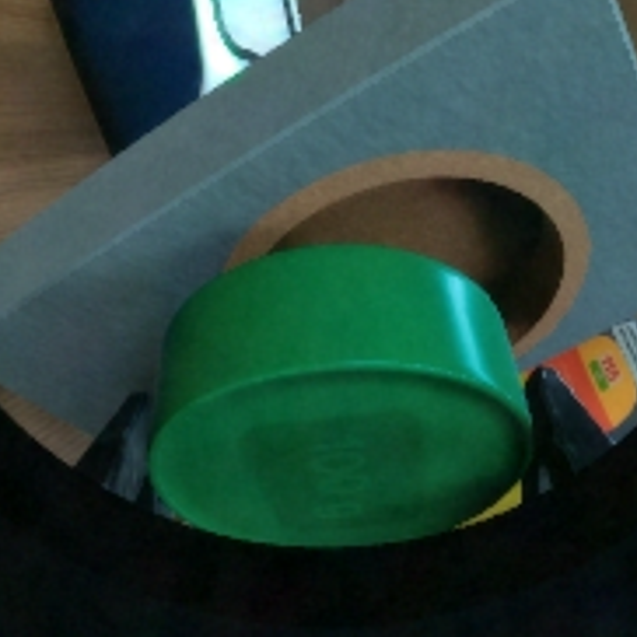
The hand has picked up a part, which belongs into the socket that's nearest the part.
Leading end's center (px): (334, 375)
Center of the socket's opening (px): (410, 304)
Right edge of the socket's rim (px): (564, 269)
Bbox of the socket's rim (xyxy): [245, 177, 564, 393]
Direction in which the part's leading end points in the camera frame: [-0.06, -0.58, 0.81]
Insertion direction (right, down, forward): [-0.12, -0.64, 0.76]
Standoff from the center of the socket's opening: 15 mm
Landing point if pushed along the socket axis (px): (325, 316)
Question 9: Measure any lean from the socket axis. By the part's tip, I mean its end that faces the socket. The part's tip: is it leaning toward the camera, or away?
away
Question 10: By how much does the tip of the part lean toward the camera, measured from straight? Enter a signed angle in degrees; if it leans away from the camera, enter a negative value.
-5°
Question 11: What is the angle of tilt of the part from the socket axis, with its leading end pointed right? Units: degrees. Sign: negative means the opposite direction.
3
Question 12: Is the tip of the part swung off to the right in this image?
Yes.
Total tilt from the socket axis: 6°
